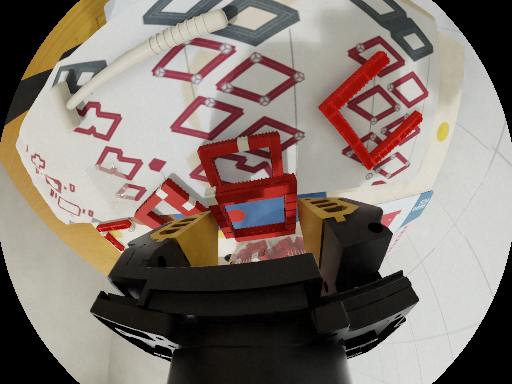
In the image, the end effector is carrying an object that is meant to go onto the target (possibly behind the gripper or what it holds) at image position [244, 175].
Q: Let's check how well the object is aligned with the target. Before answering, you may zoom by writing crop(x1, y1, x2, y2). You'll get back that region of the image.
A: crop(130, 90, 330, 290)
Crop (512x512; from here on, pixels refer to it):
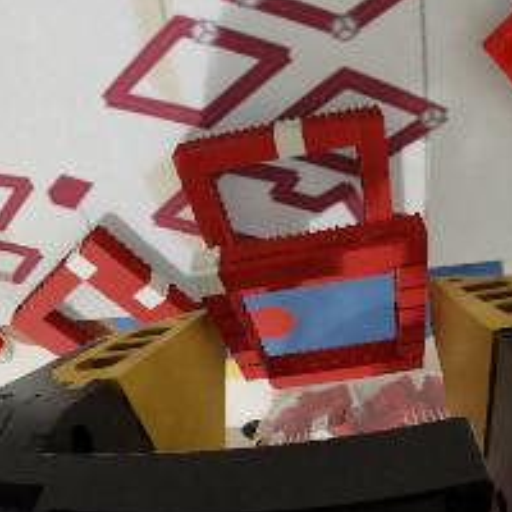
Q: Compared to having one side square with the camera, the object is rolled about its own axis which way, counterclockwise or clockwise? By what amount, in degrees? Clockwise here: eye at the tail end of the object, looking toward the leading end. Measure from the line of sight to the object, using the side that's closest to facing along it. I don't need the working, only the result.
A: 6° counterclockwise
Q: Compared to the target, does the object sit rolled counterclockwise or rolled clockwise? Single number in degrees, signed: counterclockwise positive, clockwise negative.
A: -1
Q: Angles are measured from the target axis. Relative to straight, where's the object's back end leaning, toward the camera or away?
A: It's leaning away from the camera.
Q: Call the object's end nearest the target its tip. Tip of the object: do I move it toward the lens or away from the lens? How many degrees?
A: Away from the lens, 3°
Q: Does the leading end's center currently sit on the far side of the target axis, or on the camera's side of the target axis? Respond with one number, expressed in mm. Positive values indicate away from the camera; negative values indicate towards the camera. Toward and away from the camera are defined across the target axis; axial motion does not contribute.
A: 17
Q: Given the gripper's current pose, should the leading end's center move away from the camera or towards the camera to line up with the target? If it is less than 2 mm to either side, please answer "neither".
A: towards
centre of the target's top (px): x=294, y=219
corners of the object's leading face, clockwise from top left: x=189, y=246, x=422, y=211, x=420, y=351, x=252, y=372
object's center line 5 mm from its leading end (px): x=322, y=322
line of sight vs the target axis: 36°
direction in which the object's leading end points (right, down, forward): [-0.05, -0.71, 0.71]
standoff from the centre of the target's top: 18 mm
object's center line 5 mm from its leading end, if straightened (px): x=323, y=321
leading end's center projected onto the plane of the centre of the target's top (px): x=319, y=264
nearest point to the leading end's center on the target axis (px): x=294, y=262
